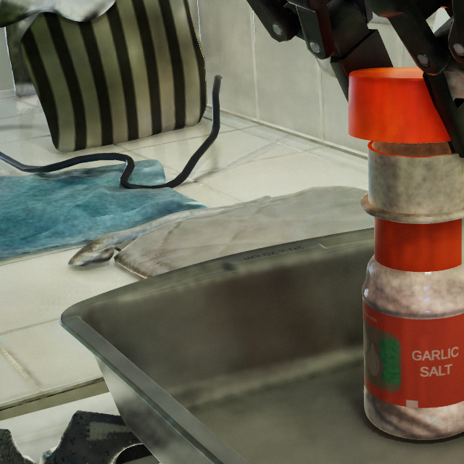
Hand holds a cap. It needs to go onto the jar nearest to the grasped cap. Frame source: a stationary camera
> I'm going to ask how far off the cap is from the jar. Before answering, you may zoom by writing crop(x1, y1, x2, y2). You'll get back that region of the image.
crop(254, 20, 464, 230)
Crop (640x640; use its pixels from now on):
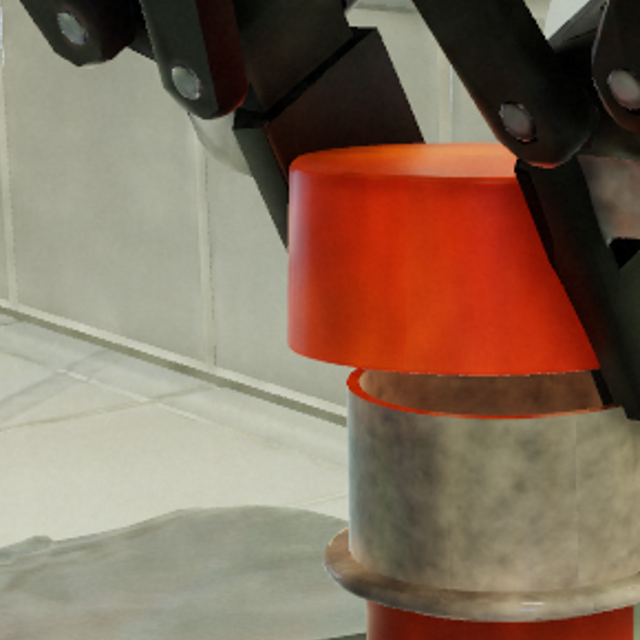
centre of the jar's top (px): [507, 375]
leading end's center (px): [468, 347]
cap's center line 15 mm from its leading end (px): [472, 222]
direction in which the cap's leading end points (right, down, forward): [0.01, 0.97, 0.23]
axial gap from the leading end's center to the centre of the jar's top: 3 mm
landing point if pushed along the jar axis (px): [469, 375]
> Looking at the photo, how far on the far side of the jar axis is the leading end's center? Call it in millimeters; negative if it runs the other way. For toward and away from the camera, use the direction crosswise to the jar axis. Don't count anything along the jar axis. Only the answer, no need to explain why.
1
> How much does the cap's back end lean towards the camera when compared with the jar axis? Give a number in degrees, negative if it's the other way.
-5
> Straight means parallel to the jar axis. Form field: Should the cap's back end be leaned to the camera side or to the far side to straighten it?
The back end should be leaned 5° to the camera side.
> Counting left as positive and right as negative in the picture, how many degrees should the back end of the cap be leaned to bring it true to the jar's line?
3°
